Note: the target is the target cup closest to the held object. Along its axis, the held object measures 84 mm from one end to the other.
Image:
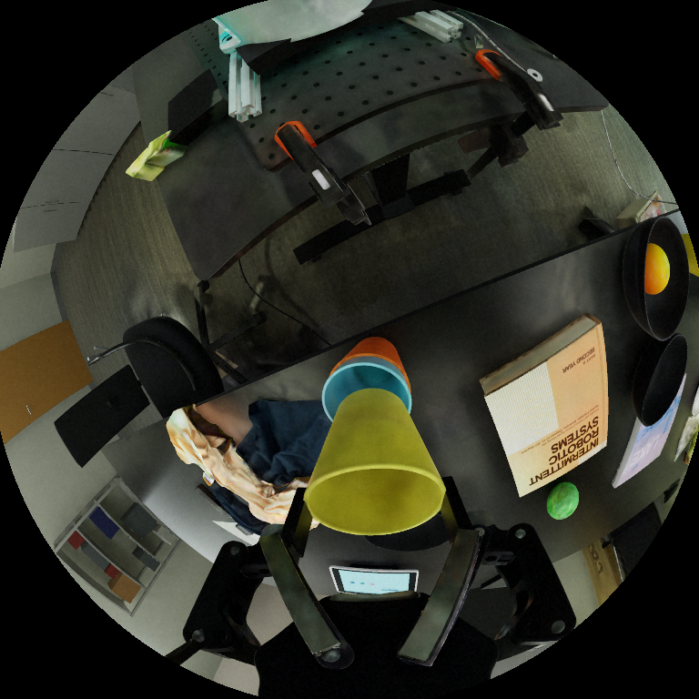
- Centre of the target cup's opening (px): [365, 404]
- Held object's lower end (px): [371, 416]
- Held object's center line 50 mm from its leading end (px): [373, 464]
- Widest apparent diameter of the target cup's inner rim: 85 px
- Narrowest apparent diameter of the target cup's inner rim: 70 px
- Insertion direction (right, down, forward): [0.18, -0.36, 0.92]
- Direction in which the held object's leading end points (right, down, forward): [0.04, -0.40, 0.92]
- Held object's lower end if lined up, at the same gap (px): [363, 416]
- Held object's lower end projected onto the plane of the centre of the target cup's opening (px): [373, 404]
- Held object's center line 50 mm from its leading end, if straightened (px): [363, 461]

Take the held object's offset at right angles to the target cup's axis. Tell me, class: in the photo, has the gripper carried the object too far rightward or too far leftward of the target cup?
It has carried it too far rightward.

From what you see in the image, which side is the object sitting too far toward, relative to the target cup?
The right

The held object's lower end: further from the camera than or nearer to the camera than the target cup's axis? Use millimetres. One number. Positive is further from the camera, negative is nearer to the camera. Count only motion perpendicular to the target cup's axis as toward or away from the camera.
-1

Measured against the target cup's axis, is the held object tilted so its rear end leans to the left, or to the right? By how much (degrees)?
Right, 8 degrees

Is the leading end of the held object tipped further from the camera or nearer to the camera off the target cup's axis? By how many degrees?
Nearer, 1 degree
